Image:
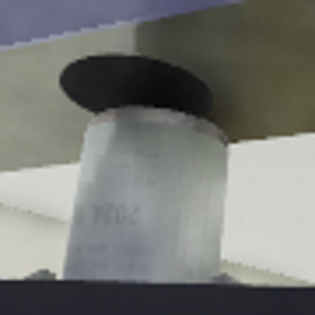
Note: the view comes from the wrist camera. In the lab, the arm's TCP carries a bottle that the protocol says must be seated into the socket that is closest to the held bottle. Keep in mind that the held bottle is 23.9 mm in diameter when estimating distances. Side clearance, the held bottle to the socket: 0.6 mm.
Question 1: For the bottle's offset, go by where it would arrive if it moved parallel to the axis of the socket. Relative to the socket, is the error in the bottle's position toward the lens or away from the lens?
Away from the lens
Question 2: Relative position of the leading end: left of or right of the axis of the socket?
Right
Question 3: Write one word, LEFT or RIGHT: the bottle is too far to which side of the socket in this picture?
RIGHT
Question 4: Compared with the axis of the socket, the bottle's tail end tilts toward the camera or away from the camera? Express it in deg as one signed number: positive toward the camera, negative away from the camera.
-6.3
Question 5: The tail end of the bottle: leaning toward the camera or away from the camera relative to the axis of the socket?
Away
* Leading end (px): (159, 128)
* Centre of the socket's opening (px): (135, 92)
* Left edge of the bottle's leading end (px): (89, 117)
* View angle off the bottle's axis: 72.7°
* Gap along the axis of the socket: 1.8 mm
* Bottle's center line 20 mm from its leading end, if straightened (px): (141, 250)
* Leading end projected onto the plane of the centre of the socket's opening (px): (160, 117)
